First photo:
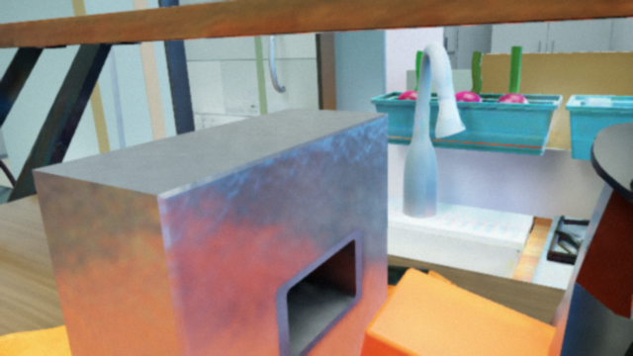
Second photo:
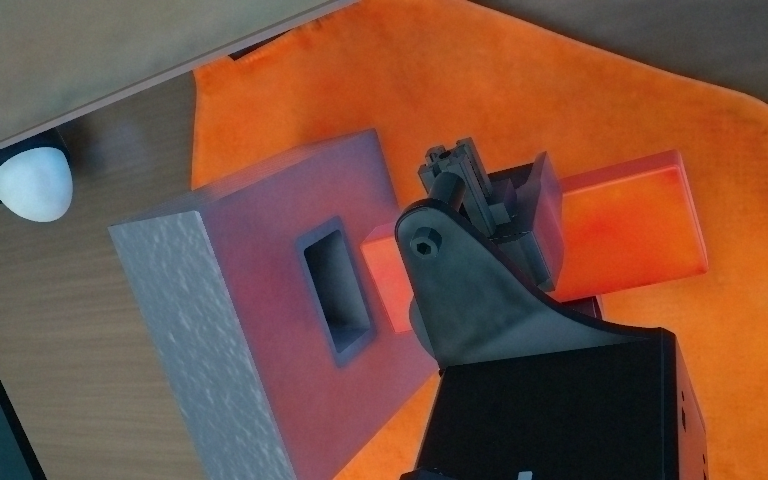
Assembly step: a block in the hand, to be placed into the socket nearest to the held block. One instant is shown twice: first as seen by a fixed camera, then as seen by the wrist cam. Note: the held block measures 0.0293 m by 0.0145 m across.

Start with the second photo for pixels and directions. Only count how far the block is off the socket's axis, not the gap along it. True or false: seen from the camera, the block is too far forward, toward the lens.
False
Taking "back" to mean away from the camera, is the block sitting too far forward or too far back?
too far back
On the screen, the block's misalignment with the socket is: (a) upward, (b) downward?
(a) upward
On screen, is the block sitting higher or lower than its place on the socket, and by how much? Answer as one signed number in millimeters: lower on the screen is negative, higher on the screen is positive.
+1.7 mm
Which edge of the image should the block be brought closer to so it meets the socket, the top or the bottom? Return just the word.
bottom
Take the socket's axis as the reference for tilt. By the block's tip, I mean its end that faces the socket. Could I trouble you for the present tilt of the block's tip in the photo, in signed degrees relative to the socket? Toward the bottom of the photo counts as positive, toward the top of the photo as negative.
+7°
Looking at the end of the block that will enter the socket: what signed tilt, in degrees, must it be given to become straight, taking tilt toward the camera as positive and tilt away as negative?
-11°
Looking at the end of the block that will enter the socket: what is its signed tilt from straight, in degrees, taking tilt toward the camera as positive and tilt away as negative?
11°
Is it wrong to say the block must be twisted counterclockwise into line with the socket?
Yes
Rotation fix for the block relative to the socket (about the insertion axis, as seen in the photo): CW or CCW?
CW
